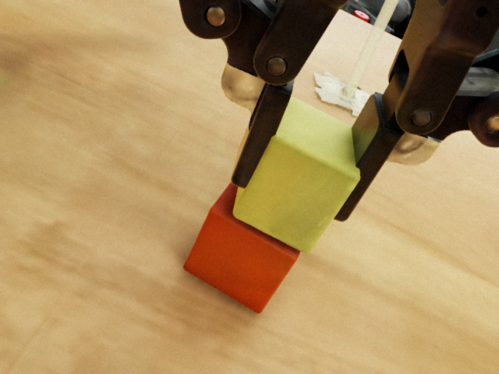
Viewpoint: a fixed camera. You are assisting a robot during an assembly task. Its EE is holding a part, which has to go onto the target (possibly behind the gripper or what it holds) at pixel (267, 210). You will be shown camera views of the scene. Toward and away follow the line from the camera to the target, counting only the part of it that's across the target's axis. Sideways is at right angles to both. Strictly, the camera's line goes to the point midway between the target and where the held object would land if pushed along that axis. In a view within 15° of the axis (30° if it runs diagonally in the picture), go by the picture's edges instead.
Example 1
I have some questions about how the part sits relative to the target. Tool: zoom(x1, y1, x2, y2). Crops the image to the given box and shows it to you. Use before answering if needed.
zoom(130, 80, 330, 280)
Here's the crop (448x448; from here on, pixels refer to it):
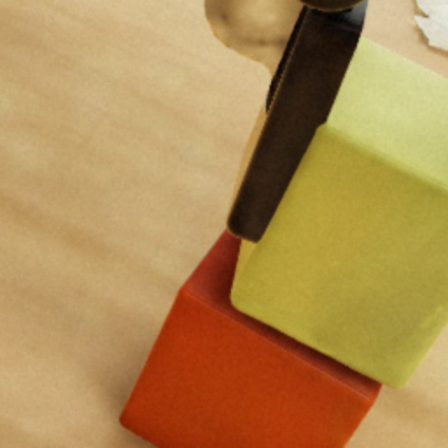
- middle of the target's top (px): (308, 293)
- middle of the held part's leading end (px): (321, 288)
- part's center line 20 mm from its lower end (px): (375, 191)
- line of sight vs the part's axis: 52°
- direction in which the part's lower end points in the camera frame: [-0.35, 0.72, 0.60]
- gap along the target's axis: 1.4 mm
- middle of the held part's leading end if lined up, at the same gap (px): (311, 286)
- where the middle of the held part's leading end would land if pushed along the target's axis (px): (318, 295)

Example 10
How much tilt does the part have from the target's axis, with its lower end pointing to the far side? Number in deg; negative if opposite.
-1

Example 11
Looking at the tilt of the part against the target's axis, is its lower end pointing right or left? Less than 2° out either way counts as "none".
none

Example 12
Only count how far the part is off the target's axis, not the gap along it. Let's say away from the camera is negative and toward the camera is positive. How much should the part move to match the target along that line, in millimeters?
+0.8 mm

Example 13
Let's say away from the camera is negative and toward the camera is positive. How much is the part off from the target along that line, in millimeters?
-0.8 mm
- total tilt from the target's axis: 1°
